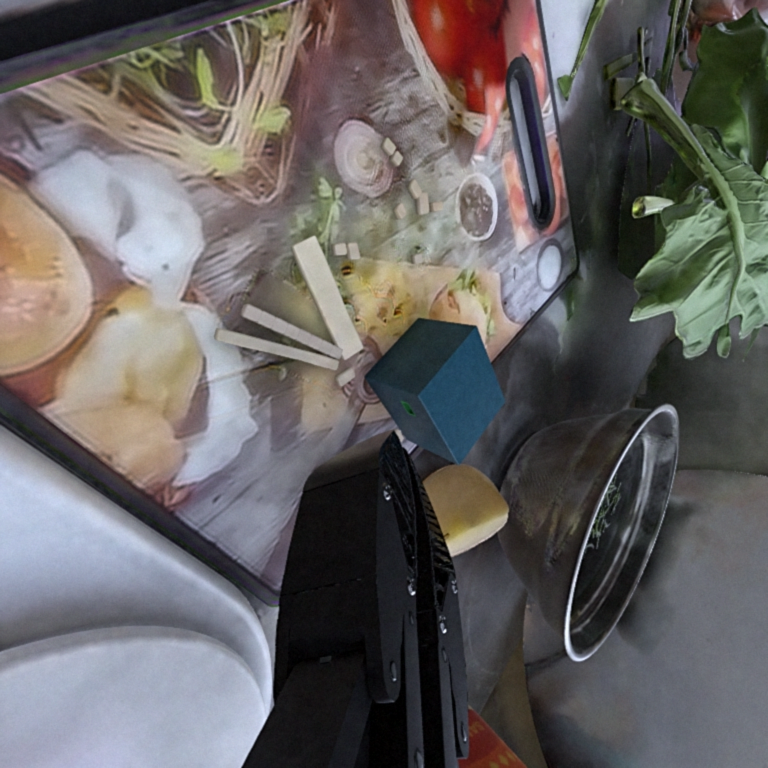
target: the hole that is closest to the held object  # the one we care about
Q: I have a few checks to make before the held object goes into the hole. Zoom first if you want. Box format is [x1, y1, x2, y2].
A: [350, 370, 450, 470]
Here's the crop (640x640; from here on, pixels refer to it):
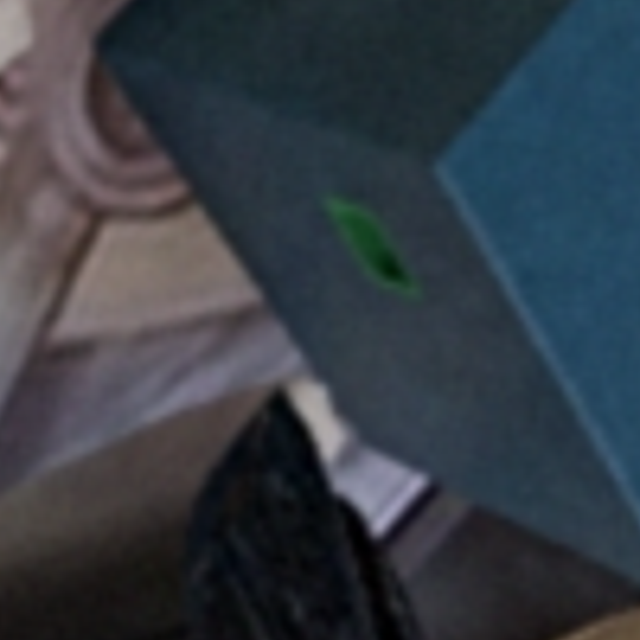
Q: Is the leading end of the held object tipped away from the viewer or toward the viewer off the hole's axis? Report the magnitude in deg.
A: Away, 7°
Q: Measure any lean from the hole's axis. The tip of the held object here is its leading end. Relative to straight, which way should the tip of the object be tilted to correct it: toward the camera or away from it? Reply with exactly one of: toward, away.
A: toward
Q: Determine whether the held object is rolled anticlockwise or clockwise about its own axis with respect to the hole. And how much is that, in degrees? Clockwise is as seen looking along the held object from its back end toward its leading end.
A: Hard to tell from this view: probably between 18° clockwise and 12° anticlockwise. A closer look or another angle would help.
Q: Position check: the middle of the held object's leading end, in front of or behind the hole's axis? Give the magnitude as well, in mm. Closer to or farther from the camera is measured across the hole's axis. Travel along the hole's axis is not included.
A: Behind, 2.0 mm
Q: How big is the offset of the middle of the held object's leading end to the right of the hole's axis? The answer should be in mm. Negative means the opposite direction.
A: 3.9
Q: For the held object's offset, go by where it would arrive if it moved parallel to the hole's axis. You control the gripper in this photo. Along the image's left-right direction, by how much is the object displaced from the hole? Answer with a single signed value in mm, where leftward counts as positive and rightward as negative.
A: -3.9 mm
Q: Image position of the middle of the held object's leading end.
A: [315, 402]
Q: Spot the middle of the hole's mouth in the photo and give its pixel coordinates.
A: [372, 247]
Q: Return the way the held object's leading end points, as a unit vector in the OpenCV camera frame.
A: [0.61, -0.65, 0.45]
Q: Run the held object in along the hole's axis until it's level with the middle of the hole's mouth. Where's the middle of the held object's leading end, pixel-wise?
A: [408, 289]
